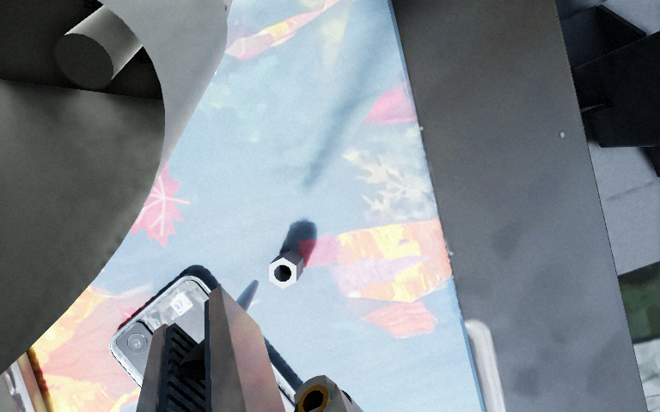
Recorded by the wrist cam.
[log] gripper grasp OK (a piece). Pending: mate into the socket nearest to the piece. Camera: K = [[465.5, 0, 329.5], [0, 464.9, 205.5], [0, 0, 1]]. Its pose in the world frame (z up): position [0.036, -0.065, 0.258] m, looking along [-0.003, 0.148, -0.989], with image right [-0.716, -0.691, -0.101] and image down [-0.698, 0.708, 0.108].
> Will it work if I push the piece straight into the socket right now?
Not yet. Swing the piece's rear end 7° left and 3° down in the image, pivoting on its leading end. Move the piece 8.4 mm right. Then slide it straight in.
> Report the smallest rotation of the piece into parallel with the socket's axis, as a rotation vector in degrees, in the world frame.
[-7, 3, 0]
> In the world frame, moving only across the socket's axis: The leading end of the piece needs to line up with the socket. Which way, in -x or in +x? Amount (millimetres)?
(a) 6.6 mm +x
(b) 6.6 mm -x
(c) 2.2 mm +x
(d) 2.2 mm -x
b
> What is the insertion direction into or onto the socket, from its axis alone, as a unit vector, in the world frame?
[0.00, 0.00, -1.00]
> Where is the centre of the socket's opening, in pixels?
(282, 273)
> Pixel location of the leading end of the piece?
(255, 283)
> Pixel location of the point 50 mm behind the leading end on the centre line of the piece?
(235, 314)
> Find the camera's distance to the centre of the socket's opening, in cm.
24.7 cm
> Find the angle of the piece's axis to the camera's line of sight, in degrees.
15°
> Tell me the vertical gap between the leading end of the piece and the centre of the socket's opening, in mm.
23.4 mm
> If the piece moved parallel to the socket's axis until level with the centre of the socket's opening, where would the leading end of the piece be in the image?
(266, 271)
